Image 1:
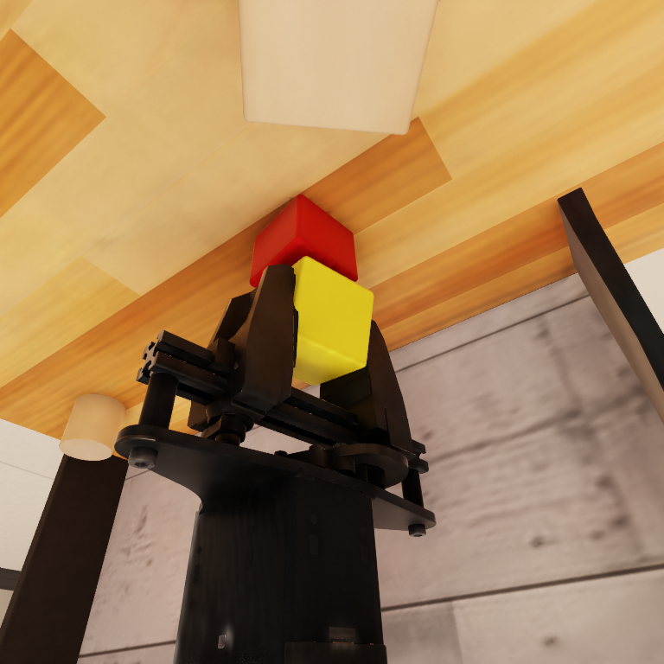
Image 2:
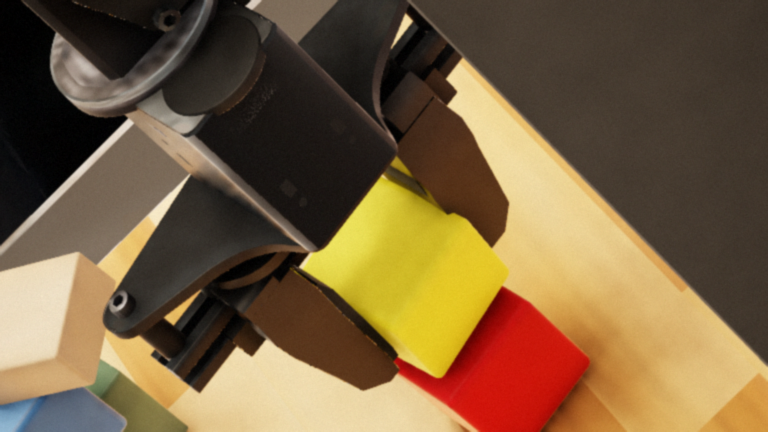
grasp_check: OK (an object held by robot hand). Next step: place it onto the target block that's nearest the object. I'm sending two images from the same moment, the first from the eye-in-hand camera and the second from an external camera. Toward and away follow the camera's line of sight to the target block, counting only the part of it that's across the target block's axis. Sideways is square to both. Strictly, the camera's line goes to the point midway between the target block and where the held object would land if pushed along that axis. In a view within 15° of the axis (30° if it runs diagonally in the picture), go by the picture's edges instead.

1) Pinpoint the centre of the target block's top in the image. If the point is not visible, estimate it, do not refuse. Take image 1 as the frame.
[303, 283]
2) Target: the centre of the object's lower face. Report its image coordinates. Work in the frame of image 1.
[317, 289]
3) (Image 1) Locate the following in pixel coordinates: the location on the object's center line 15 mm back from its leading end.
[310, 326]
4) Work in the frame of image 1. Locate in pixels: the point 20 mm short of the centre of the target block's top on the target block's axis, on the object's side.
[303, 324]
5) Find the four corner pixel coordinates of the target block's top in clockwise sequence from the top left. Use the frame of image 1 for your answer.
[247, 285], [298, 238], [359, 280], [308, 320]
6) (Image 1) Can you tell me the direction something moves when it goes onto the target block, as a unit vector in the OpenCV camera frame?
[-0.04, -0.77, 0.64]
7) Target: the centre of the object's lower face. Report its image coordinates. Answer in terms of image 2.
[428, 301]
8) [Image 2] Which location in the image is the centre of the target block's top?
[450, 329]
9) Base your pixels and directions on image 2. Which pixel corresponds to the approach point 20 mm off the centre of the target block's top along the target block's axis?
[402, 285]
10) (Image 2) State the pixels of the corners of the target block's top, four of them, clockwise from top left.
[453, 255], [528, 300], [448, 405], [375, 356]
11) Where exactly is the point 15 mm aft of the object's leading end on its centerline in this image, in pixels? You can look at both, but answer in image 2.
[404, 274]
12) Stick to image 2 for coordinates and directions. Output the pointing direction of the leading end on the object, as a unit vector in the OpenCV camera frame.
[0.37, 0.42, 0.83]
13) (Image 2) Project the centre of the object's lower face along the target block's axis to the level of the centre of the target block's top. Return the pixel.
[442, 314]
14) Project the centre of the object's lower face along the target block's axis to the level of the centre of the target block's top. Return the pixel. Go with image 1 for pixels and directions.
[317, 278]
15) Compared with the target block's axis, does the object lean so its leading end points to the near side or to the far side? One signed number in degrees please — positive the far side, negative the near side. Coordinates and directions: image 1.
-13
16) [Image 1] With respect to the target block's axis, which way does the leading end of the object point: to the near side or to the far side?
near side
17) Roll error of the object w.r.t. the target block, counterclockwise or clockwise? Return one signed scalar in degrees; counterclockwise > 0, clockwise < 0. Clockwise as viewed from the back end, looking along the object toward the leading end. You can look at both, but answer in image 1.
6
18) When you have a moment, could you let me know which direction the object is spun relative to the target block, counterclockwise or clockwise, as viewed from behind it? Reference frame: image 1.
Counterclockwise
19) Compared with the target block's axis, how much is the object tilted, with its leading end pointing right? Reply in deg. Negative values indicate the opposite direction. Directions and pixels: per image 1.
9
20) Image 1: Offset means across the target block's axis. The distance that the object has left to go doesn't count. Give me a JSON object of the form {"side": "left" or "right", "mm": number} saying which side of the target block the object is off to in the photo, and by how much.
{"side": "right", "mm": 4.9}
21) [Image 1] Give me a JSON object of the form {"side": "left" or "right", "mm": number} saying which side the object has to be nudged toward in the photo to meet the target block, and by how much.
{"side": "left", "mm": 4.9}
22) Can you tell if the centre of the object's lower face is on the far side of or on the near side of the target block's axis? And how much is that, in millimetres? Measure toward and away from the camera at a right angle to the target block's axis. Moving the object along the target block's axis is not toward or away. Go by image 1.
2.6 mm to the near side
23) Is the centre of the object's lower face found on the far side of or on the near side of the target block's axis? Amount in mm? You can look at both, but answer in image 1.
2.6 mm to the near side
